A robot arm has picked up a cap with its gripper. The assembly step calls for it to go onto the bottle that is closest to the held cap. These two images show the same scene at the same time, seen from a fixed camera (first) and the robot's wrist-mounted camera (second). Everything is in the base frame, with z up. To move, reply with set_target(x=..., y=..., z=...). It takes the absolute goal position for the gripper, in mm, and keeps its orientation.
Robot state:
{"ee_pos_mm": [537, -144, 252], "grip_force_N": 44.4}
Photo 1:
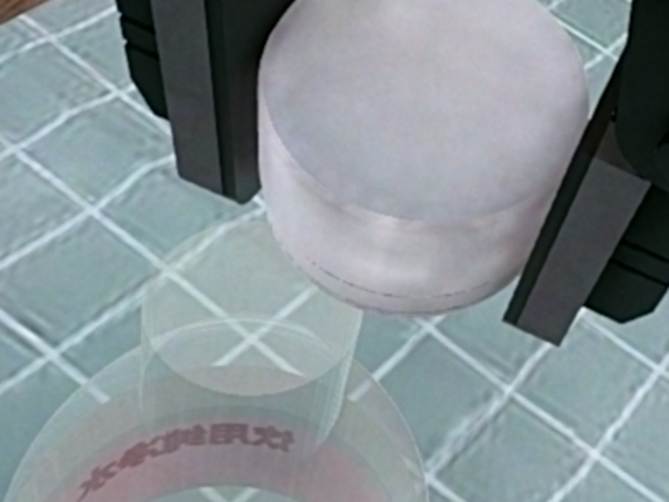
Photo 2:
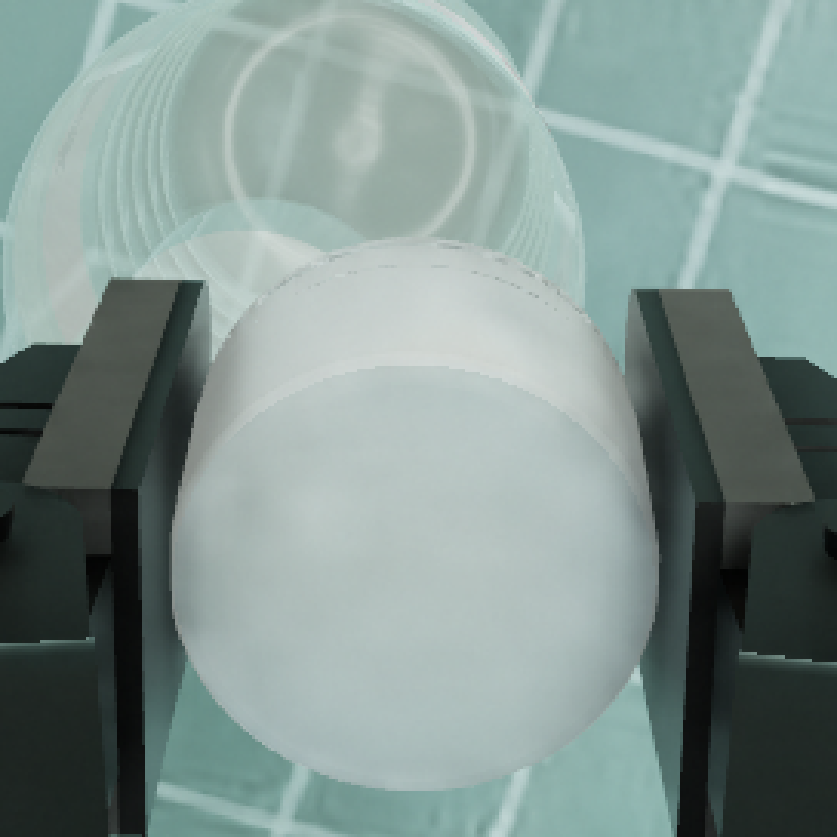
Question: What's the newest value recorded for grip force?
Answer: 44.4 N
